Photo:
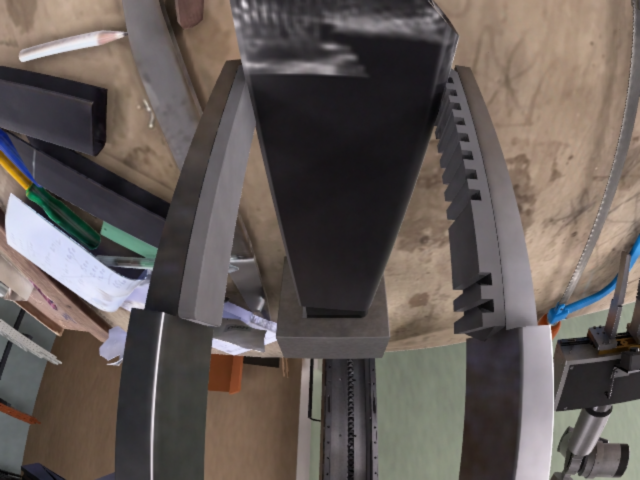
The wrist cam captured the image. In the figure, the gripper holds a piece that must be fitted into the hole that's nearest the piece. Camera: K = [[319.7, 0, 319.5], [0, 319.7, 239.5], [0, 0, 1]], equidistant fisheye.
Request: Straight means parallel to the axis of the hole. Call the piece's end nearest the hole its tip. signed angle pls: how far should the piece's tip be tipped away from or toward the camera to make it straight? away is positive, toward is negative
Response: -11°

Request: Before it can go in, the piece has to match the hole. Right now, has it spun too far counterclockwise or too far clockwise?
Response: clockwise

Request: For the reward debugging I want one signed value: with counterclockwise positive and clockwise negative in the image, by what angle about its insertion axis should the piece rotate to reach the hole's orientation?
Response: 4°

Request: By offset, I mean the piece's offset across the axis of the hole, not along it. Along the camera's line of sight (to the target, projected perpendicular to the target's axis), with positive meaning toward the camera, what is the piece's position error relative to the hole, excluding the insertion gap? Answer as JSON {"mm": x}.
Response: {"mm": 5.0}

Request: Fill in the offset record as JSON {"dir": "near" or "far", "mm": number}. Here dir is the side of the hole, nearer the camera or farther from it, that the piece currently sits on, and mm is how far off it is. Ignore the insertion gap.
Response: {"dir": "near", "mm": 5.0}

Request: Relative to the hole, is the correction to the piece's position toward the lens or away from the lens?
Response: Away from the lens
